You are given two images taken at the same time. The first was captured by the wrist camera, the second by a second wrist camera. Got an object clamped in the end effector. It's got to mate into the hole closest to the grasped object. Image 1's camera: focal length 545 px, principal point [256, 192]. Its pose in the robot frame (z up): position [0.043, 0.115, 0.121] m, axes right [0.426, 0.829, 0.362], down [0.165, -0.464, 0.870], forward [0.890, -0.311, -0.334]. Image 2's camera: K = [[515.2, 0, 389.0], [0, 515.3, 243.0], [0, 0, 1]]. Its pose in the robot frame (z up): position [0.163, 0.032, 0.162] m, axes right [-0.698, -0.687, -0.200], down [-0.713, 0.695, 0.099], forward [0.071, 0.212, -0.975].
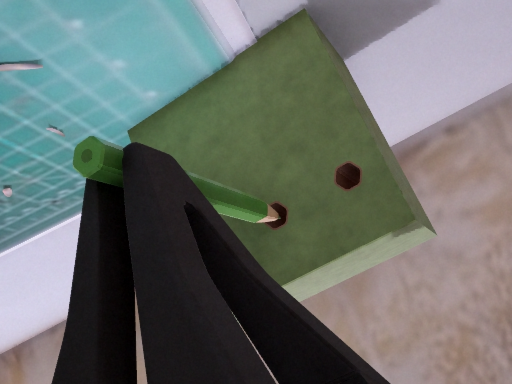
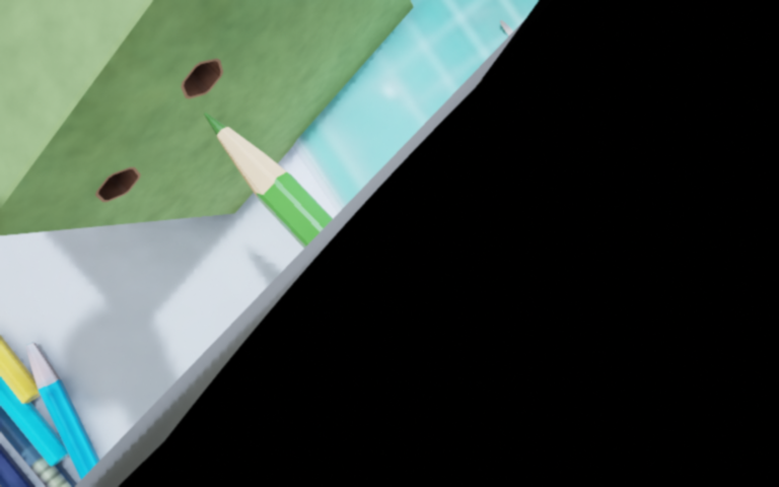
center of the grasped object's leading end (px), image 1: [280, 217]
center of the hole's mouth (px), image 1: [275, 215]
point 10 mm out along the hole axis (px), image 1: [264, 211]
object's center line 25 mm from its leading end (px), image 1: [249, 207]
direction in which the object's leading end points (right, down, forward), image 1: [0.42, 0.16, 0.89]
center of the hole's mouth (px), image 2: [202, 79]
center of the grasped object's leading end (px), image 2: [205, 113]
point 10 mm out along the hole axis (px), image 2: [236, 113]
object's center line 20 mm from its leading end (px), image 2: [274, 187]
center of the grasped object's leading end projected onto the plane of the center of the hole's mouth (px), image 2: [181, 88]
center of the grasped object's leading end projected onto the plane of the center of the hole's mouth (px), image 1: [287, 220]
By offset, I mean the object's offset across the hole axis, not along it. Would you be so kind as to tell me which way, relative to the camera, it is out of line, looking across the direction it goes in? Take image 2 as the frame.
Toward the camera
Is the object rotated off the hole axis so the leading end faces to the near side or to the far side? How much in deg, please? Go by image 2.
0 degrees
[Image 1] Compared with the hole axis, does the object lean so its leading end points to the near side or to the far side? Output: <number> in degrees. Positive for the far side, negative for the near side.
1
